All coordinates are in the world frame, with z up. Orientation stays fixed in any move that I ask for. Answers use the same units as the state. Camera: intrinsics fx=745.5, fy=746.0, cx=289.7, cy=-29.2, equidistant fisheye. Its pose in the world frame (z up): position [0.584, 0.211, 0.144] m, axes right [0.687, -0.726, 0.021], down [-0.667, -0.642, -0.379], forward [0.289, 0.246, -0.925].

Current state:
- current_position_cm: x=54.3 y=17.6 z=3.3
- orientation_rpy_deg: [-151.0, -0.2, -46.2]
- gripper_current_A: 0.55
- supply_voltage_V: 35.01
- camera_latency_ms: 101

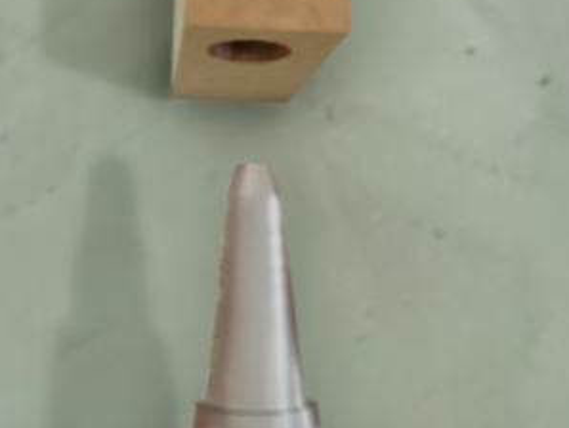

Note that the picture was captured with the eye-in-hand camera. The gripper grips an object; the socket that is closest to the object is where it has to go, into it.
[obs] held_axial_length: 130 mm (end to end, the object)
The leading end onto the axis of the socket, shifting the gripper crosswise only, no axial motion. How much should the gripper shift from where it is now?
x=-0.1 y=0.1 z=-0.3

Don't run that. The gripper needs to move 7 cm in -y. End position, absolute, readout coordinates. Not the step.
x=54.3 y=10.6 z=3.3

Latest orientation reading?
[-151.0, -0.2, -46.2]
